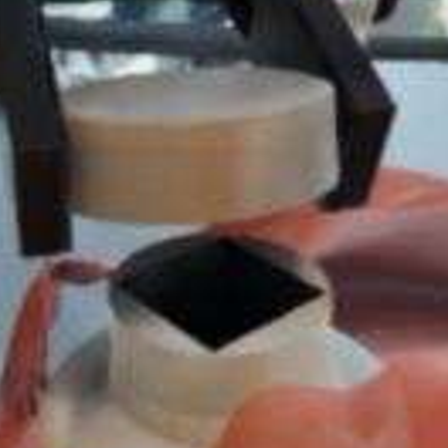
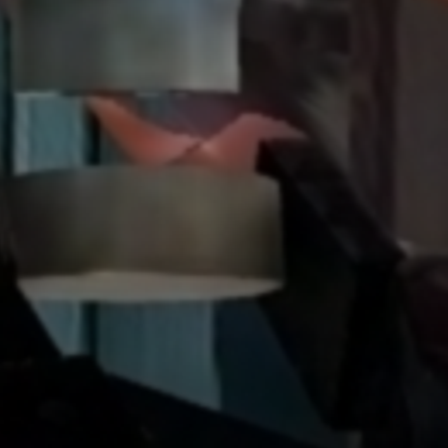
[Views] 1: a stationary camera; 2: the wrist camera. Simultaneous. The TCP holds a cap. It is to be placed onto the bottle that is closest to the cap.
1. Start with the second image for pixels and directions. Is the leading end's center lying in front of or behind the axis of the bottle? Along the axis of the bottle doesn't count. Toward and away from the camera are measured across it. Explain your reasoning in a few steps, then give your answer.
The second image: leading end at (125, 192), bottle at (123, 93)
The first image: leading end at (195, 181), bottle at (219, 288)
Let g be the gap along the axis, d the offset away from the second image's camera, and s the offset to the right in the second image
s ≈ 0.2 mm
In the second image it looks 13.1 mm out along the axis: 1.0 g + 0.02 d = 13.1
In the first image it looks 14.5 mm out along the axis: 0.84 g - 0.48 d + 0.26 s = 14.5
Solving: g = 13.2 mm, d = -6.9 mm
=> in front

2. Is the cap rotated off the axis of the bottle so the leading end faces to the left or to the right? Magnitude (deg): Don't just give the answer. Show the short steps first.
Leading end at (125, 192)
10 mm back along its center line: (127, 267)
If it were straight, that would be at (125, 267)
The difference has a component of 2.0 px to the right
At about 7.72 px/mm, that's 2.0 / 7.72 = 0.3 mm
Its back end leans asin(0.3 / 10) = 2° that way, so its leading end points to the left
=> left, 2°

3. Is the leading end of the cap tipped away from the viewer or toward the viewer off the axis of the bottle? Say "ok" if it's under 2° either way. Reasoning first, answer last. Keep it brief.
If it were straight, the cap would be seen about 93° from end-on
It's seen about 81° from end-on
Its back end leans 93 - 81 = 12° toward the viewer, so its leading end points away from the viewer
=> away

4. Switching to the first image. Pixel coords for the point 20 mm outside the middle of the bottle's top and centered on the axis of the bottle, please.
(219, 157)

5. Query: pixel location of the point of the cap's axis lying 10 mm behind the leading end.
(189, 110)

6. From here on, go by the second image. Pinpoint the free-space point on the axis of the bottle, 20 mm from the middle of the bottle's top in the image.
(124, 237)

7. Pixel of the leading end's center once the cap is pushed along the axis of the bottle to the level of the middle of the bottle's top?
(124, 92)

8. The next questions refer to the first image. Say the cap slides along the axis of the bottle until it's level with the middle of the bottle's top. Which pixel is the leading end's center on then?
(196, 264)

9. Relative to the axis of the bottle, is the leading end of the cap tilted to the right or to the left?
right

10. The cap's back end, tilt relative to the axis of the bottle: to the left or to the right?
left

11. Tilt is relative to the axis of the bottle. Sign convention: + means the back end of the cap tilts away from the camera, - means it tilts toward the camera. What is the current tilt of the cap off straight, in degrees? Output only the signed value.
+12
